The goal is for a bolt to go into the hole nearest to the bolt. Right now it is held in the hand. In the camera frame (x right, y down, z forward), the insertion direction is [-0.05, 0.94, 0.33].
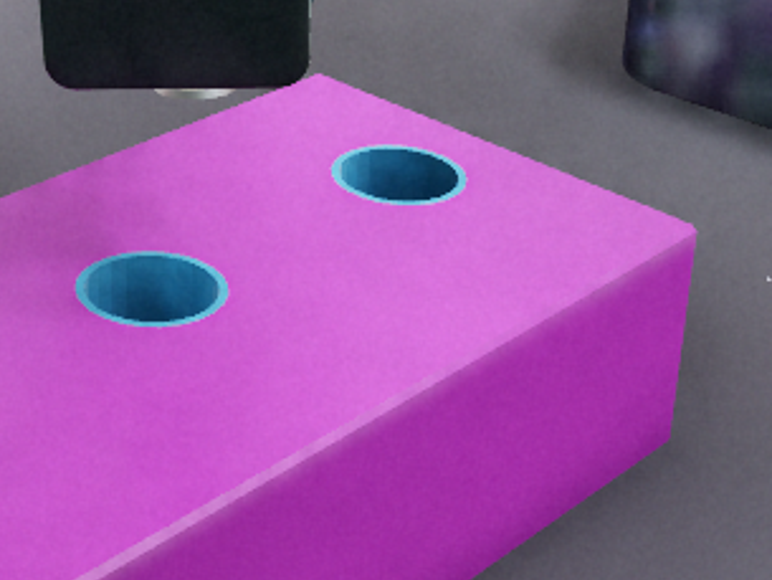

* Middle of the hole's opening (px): (151, 287)
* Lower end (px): (197, 81)
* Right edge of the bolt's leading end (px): (242, 79)
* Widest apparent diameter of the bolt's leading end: 91 px
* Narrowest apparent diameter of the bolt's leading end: 36 px
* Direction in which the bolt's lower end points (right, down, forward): [0.03, 0.94, 0.33]
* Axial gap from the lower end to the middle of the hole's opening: 0.0167 m
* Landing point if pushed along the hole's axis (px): (189, 253)
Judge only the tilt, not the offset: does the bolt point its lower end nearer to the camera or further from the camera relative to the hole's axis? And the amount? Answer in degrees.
0°
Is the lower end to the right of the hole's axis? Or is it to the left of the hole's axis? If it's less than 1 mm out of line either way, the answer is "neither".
Right
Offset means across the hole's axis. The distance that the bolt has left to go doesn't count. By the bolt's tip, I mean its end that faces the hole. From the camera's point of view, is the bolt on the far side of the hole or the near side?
The far side
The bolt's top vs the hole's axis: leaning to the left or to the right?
Left
